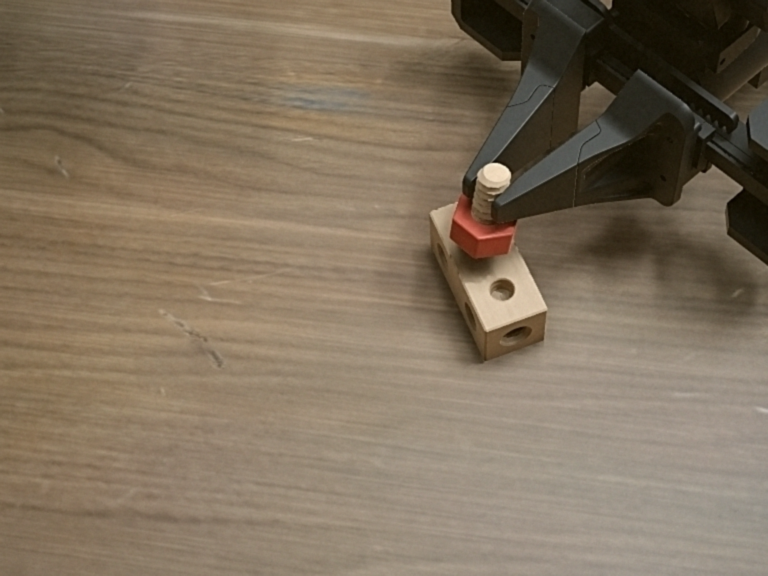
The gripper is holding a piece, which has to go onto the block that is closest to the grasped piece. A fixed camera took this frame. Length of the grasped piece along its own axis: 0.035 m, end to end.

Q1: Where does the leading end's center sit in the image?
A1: (482, 233)
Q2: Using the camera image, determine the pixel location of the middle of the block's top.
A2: (487, 259)
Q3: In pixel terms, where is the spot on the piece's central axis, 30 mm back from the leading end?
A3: (492, 181)
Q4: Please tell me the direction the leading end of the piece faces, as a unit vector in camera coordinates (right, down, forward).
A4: [-0.08, 0.62, 0.78]
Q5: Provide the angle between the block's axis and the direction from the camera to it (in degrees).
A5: 31°
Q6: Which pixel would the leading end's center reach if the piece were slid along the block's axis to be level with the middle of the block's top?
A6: (482, 250)
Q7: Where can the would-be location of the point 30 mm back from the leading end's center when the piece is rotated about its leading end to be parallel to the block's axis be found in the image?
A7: (483, 191)
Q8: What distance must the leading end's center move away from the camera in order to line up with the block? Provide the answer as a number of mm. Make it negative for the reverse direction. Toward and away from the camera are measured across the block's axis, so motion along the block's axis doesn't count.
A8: -4
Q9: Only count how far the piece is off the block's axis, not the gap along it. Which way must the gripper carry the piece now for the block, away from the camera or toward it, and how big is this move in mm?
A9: Toward the camera, 4 mm.
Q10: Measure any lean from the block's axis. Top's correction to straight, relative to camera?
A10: 10° toward the camera.
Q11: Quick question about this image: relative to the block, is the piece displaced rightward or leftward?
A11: It's displaced leftward.
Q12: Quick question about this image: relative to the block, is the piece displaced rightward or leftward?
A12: It's displaced leftward.
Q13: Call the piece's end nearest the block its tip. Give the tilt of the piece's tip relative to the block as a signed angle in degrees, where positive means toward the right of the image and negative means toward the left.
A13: -7°
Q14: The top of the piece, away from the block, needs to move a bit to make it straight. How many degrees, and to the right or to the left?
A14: 7° to the left
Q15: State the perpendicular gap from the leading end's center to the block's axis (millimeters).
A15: 4 mm
